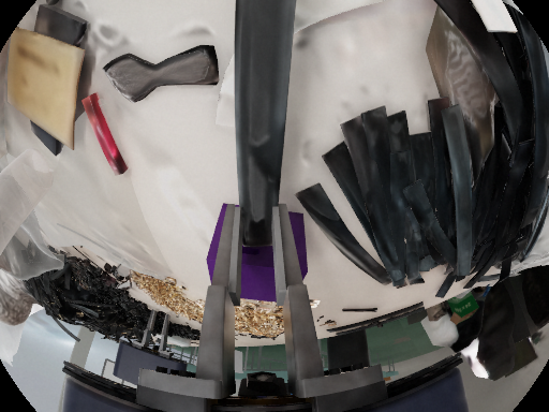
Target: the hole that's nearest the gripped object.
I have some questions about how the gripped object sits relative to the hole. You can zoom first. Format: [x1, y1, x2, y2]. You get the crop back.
[210, 150, 340, 280]
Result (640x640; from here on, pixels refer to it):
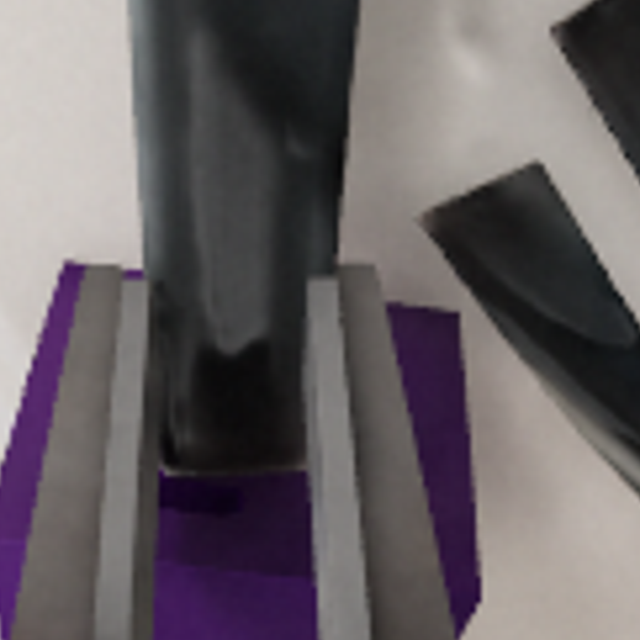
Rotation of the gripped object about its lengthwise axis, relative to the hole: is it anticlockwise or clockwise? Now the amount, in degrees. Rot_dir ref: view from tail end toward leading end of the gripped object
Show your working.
Across its leading end, its midline runs from (160, 468) to (318, 463)
Matched to the hole, that would run from (160, 460) to (318, 471)
So it's rolled about 7° anticlockwise
Final answer: Anticlockwise, 7 deg
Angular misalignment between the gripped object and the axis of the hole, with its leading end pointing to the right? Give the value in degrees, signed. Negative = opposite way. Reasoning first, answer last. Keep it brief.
Leading end at (239, 466)
50 mm back along its center line: (242, 168)
If it were straight, that would be at (284, 165)
The difference has a component of 41.4 px to the left
At about 9.85 px/mm, that's 41.4 / 9.85 = 4.2 mm
Its tail end leans asin(4.2 / 50) = 5° that way, so its leading end points to the right
Final answer: 5
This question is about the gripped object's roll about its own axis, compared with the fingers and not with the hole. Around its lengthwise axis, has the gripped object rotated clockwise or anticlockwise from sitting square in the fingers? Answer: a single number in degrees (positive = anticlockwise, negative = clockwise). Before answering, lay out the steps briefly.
Across its leading end, its midline runs from (160, 468) to (318, 463)
Square in the fingers, that would run from (160, 466) to (318, 465)
So it's rolled about 2° anticlockwise
Final answer: 2
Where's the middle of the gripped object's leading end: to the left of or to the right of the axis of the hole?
Right
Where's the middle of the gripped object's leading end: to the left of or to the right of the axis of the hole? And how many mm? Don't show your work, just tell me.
Right, 10.5 mm
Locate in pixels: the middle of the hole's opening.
(159, 492)
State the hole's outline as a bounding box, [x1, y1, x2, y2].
[73, 466, 245, 516]
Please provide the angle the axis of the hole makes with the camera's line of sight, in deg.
36 deg
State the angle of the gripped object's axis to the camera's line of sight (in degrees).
37 deg
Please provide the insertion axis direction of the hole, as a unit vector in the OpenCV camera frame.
[-0.14, 0.74, 0.66]
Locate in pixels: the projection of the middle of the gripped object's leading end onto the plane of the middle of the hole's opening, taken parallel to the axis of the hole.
(236, 488)
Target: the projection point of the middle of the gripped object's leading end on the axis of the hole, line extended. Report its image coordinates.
(160, 470)
